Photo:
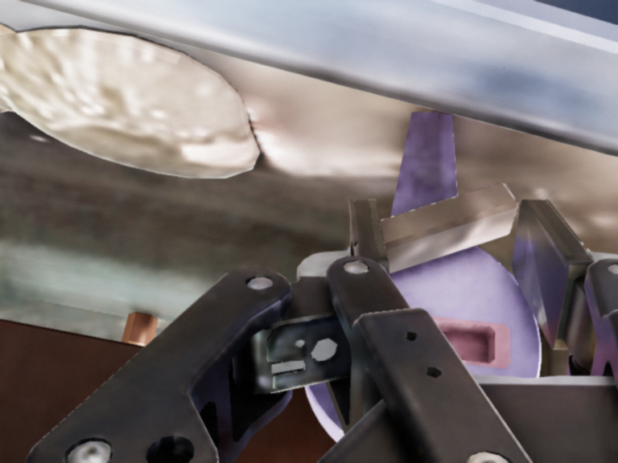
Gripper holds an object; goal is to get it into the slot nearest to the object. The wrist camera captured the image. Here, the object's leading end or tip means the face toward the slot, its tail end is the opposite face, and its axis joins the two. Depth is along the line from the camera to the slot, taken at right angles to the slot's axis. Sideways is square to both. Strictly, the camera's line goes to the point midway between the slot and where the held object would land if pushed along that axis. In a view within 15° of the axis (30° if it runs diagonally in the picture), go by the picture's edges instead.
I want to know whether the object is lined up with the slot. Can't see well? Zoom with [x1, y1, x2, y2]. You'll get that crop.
[260, 90, 570, 400]
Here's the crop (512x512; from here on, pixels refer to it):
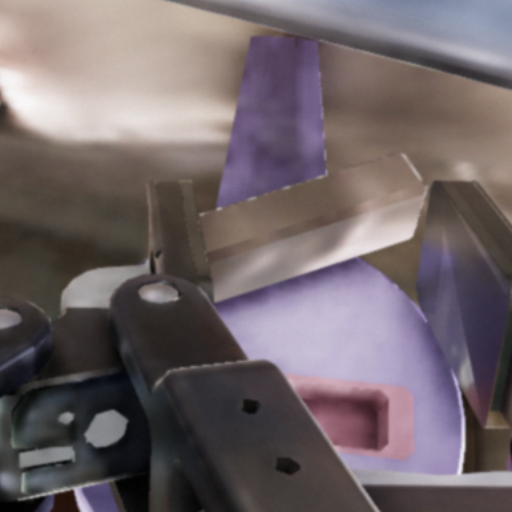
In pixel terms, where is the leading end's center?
(298, 253)
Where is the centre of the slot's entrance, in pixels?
(260, 406)
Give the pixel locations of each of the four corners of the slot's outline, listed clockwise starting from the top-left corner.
(138, 362), (388, 390), (388, 452), (131, 421)
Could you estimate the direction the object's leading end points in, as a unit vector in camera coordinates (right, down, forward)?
[0.04, 0.58, 0.81]
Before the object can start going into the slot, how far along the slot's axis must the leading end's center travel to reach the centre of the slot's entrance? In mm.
3.6 mm
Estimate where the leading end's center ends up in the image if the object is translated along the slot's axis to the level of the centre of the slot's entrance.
(295, 263)
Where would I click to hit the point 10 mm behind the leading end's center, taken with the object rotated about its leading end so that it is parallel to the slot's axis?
(306, 226)
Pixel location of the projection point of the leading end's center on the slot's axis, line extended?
(262, 399)
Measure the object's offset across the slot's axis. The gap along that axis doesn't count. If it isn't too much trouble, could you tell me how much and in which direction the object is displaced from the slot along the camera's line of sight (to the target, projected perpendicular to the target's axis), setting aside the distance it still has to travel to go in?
25.5 mm away from the camera
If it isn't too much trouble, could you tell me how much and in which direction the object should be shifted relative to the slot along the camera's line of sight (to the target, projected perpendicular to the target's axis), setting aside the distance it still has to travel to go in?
25.5 mm toward the camera
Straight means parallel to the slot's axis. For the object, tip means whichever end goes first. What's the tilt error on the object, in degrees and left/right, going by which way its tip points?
3° right
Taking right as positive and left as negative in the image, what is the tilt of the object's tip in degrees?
3°
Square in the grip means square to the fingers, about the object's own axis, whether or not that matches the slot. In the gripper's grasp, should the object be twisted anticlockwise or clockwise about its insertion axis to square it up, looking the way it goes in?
Clockwise
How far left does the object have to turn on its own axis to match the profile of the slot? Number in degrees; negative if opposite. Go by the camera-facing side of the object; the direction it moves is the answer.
28
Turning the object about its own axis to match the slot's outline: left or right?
left
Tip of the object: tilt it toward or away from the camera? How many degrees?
Away, 9°
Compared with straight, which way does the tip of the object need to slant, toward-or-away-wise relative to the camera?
Away from the camera
